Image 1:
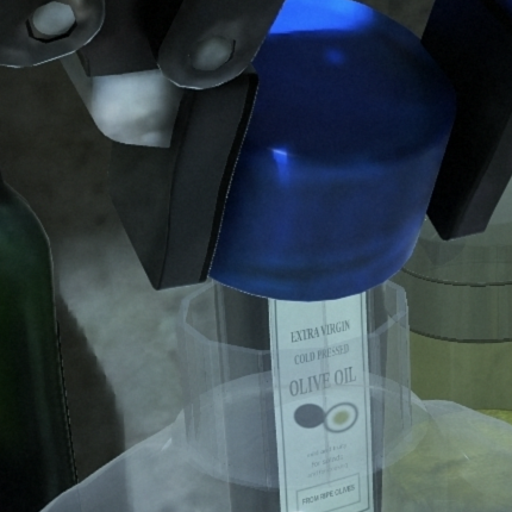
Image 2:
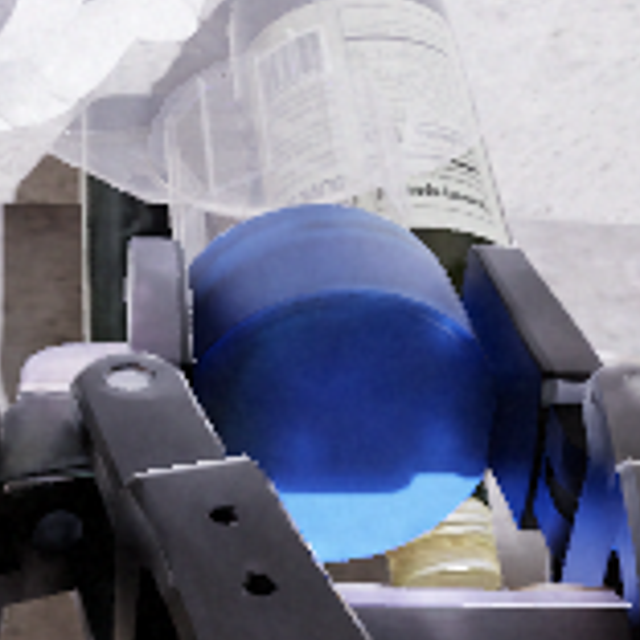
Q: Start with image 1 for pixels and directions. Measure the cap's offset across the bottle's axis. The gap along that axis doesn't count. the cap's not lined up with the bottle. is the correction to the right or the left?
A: to the right
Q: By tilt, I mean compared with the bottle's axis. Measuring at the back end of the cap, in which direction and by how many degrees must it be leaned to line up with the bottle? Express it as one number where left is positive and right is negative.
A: +12°
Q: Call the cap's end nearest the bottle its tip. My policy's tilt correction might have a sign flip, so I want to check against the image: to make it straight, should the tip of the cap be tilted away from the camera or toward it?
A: The tip should be tilted toward the camera.
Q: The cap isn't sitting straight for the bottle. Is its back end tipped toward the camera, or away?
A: Toward
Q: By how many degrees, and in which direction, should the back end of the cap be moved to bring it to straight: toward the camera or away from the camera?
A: 23°, away from the camera
